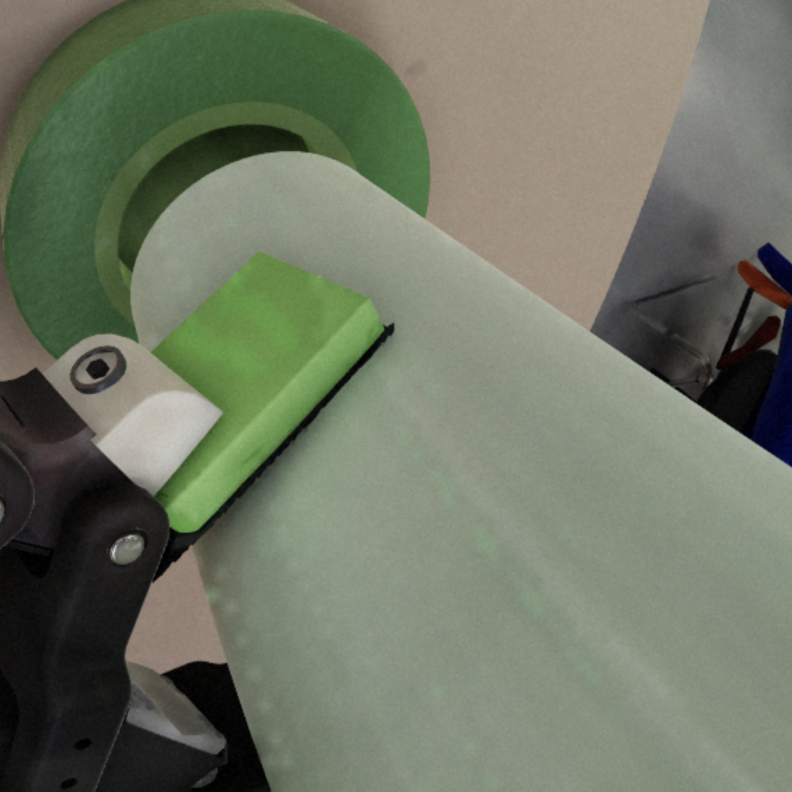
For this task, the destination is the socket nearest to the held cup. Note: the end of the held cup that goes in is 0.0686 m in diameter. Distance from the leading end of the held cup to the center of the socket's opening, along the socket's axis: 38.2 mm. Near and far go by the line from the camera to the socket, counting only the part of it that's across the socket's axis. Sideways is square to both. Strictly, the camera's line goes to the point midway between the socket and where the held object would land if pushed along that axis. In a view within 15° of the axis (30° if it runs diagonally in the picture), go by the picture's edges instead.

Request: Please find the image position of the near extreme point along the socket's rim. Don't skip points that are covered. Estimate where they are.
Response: (177,146)
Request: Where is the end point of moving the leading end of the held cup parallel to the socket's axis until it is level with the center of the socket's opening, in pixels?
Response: (216,203)
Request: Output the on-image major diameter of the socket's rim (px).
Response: 238 px
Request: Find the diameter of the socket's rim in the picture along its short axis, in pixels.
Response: 194 px
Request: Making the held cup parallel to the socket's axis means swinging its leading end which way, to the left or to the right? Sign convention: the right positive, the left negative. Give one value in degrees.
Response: 0
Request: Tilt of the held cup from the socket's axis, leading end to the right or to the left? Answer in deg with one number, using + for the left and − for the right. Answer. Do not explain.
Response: 0
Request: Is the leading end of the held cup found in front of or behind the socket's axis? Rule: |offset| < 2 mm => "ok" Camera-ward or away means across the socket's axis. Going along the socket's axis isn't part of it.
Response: in front
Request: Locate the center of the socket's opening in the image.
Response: (235,235)
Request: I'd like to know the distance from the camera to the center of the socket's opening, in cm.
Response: 21.4 cm
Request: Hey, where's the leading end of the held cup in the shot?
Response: (264,274)
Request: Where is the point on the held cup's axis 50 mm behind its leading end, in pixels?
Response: (358,409)
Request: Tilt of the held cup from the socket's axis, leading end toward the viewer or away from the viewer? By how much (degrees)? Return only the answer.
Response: away, 1°
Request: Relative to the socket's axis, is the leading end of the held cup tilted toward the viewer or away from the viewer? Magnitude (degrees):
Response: away, 1°
